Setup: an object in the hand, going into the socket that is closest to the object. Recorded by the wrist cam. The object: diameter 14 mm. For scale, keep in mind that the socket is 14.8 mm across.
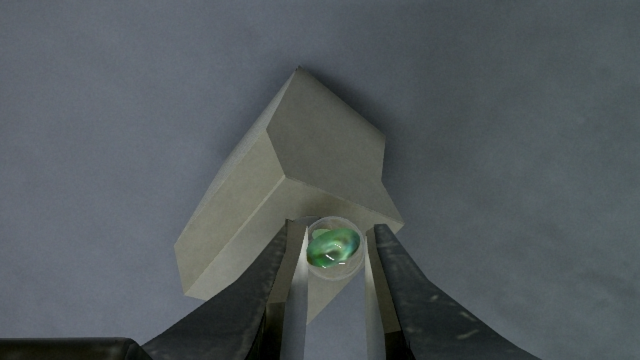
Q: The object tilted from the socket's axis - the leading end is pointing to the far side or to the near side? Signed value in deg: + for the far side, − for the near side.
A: -4

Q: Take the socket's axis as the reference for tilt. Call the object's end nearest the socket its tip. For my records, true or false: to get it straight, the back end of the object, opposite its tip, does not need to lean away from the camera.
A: True

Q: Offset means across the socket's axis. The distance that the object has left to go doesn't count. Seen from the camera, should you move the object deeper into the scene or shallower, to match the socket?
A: Deeper

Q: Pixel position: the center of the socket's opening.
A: [302, 239]

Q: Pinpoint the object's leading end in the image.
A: [323, 225]

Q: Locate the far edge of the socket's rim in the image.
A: [310, 257]

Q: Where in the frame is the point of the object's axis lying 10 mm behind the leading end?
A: [337, 258]

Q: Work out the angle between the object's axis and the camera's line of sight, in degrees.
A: 53°

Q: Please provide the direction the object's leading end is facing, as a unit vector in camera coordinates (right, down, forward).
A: [-0.32, -0.69, 0.66]

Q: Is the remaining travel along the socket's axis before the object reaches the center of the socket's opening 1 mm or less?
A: no

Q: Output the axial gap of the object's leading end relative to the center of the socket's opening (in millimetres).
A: 4.6 mm

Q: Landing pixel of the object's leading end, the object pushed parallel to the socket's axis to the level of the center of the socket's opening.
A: [316, 211]

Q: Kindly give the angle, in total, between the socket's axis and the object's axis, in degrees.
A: 4°
